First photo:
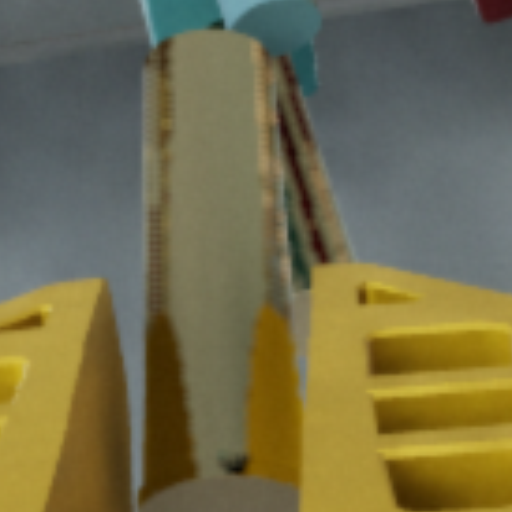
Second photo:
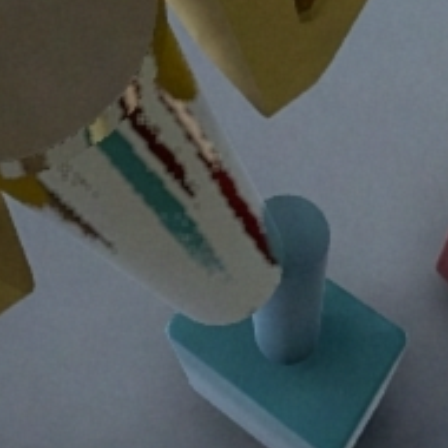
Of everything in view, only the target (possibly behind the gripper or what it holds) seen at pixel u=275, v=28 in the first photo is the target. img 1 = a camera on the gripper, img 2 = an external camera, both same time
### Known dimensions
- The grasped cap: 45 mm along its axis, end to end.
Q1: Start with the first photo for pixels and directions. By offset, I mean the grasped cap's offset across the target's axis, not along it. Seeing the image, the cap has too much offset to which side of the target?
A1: The left

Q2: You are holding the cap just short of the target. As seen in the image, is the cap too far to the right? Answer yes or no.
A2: No

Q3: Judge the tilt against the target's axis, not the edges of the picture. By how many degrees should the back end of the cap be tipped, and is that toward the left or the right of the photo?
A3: 10°, toward the right.

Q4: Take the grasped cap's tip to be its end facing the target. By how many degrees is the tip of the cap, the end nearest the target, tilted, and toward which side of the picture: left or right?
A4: 10° to the right

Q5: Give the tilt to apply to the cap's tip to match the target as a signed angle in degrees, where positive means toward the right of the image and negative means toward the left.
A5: -10°
